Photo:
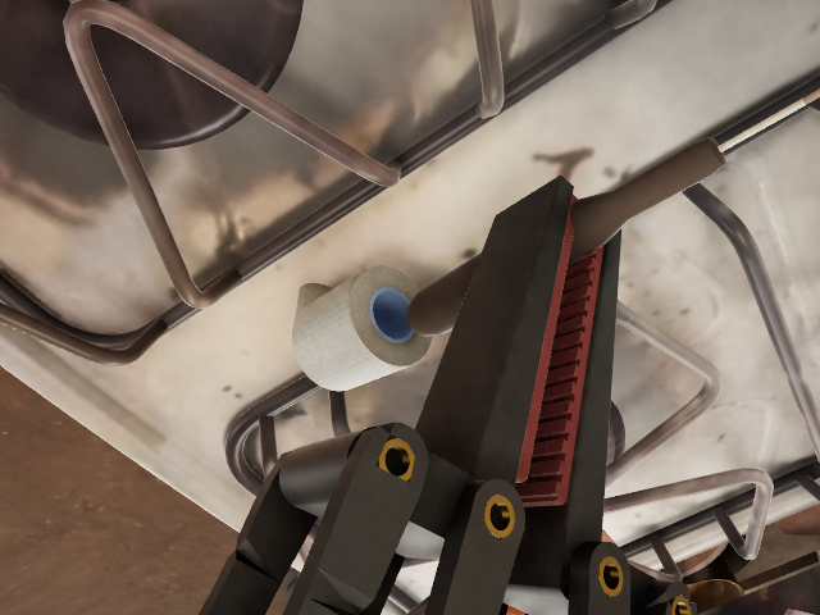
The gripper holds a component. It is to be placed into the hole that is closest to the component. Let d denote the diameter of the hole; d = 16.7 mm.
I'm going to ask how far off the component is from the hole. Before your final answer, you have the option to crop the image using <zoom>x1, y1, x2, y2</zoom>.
<zoom>370, 240, 510, 380</zoom>
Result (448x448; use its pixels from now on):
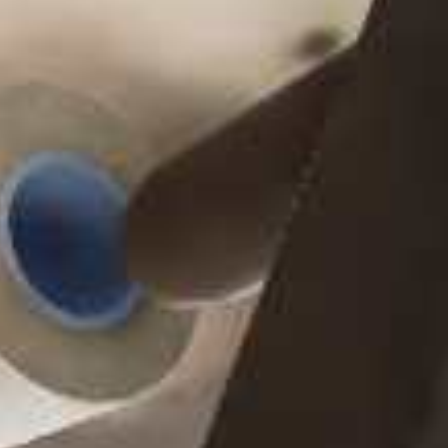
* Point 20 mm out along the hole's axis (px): (203, 176)
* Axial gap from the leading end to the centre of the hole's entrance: 12.6 mm
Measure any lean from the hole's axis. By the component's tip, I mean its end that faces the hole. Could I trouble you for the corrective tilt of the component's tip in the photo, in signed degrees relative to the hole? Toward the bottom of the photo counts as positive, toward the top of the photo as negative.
-3°
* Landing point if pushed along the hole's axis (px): (78, 288)
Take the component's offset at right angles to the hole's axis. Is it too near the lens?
Yes
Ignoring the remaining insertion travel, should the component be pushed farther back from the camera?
Yes.
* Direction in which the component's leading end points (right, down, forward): [-0.60, 0.36, 0.71]
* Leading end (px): (158, 252)
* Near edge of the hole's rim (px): (18, 265)
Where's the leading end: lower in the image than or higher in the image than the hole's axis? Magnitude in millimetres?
Lower, 4.8 mm
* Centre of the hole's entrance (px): (74, 239)
